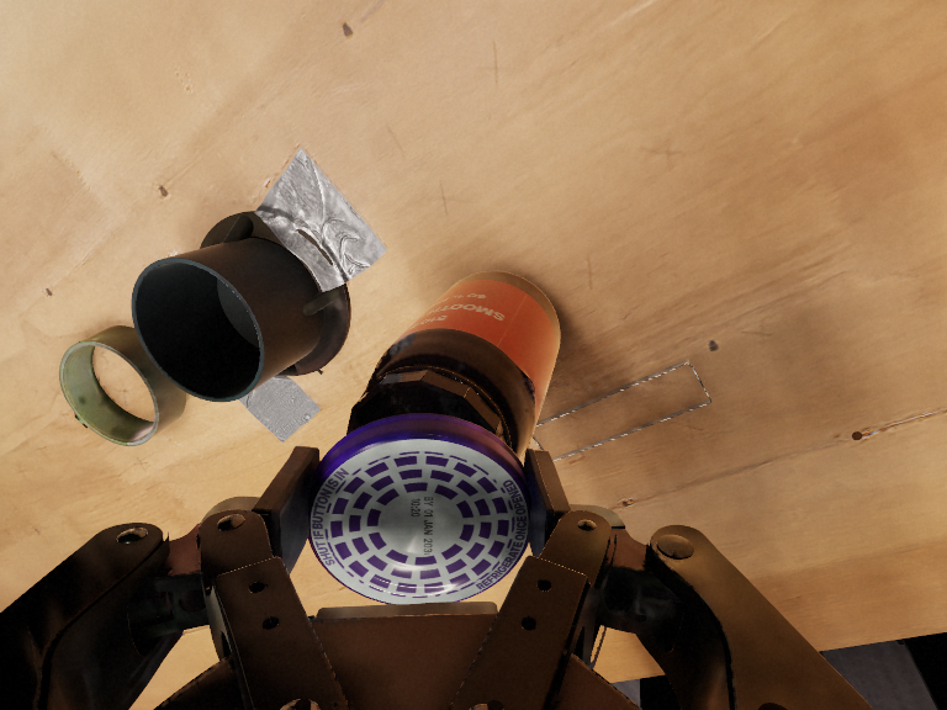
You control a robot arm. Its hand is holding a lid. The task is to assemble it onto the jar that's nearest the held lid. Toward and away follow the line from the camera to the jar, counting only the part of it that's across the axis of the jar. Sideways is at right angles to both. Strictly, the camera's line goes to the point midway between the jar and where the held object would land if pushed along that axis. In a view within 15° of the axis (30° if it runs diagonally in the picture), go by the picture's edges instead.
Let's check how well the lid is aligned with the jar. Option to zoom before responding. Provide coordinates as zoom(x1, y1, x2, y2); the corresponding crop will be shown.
zoom(190, 220, 650, 680)
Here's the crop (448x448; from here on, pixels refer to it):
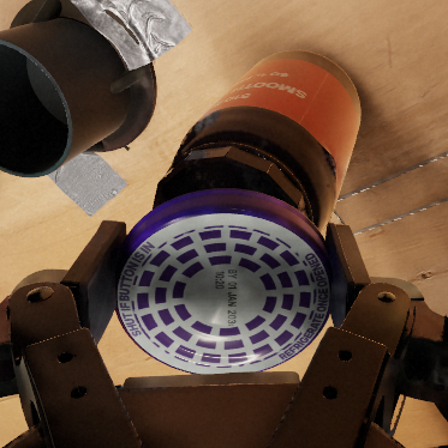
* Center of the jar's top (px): (226, 229)
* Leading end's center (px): (225, 279)
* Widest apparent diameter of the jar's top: 162 px
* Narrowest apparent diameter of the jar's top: 127 px
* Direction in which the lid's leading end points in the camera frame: [-0.06, -0.43, 0.90]
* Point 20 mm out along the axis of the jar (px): (206, 262)
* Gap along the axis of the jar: 29.6 mm
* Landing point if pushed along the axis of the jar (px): (253, 226)
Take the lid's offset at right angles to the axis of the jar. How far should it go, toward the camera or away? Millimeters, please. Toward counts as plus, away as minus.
-7.4 mm
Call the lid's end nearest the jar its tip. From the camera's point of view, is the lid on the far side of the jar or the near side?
The near side
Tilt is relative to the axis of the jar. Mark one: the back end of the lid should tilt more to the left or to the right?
left
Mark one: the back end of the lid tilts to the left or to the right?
right
